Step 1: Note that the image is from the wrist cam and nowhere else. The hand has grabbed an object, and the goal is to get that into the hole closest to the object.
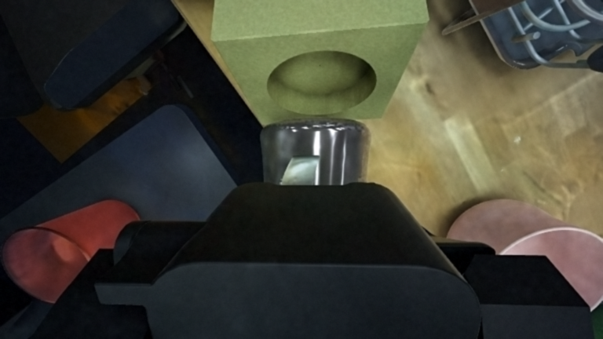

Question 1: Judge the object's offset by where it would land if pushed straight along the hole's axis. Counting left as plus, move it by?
-4.7 mm
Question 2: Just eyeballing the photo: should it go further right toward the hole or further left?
It should go further right.
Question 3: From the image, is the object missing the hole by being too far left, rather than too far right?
Yes
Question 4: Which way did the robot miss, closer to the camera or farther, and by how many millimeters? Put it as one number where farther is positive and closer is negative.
-3.2 mm
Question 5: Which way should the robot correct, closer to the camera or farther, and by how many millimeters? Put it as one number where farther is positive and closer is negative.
+3.2 mm
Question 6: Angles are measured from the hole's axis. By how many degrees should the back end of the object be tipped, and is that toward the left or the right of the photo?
2°, toward the right.
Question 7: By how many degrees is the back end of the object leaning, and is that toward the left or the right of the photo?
2°, toward the left.
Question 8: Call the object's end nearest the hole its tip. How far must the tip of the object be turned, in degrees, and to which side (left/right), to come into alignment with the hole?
2 degrees, left
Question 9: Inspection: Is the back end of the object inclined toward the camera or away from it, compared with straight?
The back end is inclined 15° away from the camera.
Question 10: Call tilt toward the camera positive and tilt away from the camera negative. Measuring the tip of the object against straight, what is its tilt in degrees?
+15°
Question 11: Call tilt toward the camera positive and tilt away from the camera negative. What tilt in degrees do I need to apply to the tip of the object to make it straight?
-15°
